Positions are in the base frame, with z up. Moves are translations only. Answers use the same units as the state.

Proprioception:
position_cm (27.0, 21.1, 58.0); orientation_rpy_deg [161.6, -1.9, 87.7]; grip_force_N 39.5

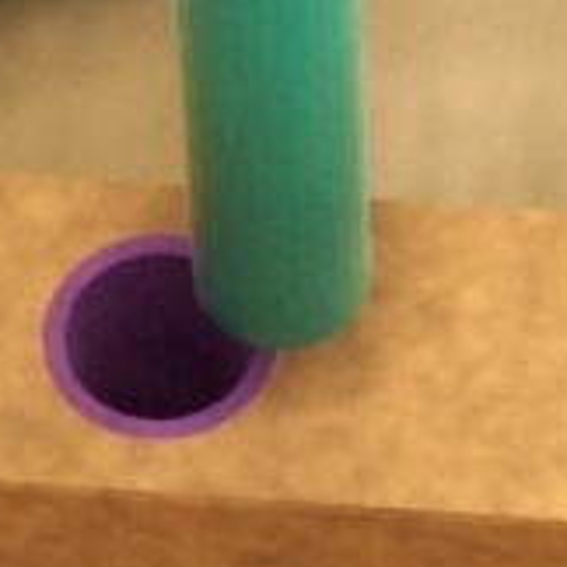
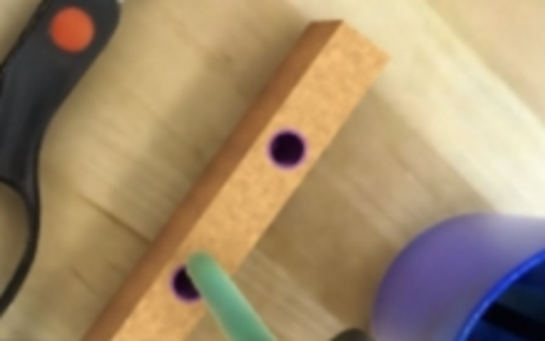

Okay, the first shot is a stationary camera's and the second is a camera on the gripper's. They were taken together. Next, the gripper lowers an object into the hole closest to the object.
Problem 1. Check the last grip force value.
39.5 N

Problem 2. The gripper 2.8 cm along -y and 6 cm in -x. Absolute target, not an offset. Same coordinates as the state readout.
(21.0, 18.3, 58.0)

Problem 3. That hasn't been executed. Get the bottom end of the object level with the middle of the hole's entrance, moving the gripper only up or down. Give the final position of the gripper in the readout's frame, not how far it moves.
(27.0, 21.1, 57.7)
